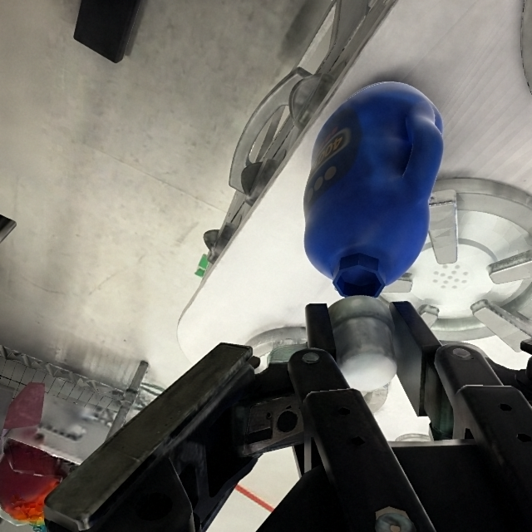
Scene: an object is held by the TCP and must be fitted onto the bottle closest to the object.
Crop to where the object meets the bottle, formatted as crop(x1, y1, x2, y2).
crop(290, 240, 460, 410)
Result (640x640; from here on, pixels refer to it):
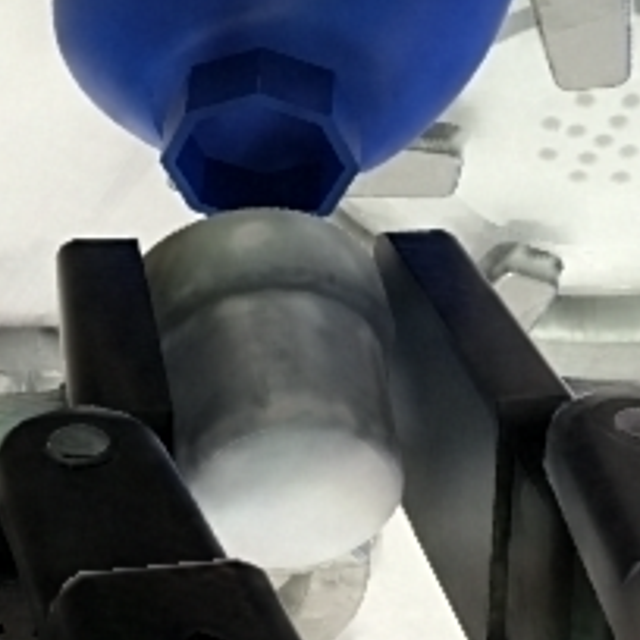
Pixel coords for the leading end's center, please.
(247, 304)
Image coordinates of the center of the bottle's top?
(258, 166)
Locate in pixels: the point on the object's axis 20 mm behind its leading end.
(284, 466)
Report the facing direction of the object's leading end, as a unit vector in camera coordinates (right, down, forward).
[-0.01, -0.59, 0.81]
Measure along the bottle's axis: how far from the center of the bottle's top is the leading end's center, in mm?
17.8 mm
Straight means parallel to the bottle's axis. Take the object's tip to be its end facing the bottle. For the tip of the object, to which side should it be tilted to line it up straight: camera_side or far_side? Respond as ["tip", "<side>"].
["tip", "camera_side"]
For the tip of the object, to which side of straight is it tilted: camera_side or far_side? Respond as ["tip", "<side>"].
["tip", "far_side"]
